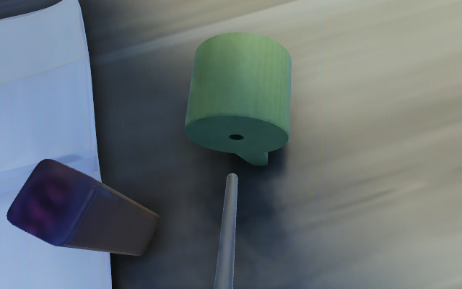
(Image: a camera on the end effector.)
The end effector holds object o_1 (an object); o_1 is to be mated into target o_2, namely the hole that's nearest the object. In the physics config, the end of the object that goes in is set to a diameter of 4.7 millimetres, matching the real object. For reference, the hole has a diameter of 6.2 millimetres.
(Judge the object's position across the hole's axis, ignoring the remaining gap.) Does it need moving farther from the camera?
Yes.
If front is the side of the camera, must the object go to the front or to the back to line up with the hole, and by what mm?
To the back, 9.3 mm.
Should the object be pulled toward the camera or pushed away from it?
pushed
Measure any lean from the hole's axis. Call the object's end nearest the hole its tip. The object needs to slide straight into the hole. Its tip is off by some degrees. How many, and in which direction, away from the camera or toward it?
10 degrees, away from the camera.
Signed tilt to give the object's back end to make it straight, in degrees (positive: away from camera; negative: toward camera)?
+10°
